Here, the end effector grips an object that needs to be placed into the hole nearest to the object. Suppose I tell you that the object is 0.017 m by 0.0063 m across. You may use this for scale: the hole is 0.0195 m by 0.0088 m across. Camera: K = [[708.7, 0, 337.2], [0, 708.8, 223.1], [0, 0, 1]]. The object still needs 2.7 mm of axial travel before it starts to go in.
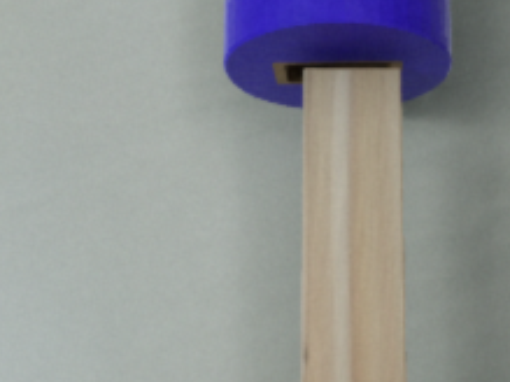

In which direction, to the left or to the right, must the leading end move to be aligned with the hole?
Left
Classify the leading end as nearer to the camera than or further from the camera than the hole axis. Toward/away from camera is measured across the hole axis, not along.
Nearer
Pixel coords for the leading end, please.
[352, 73]
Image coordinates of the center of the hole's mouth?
[337, 73]
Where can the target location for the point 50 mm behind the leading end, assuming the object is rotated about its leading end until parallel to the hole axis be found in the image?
[355, 358]
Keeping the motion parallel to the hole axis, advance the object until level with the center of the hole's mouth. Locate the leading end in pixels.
[351, 59]
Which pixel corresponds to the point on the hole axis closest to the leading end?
[337, 86]
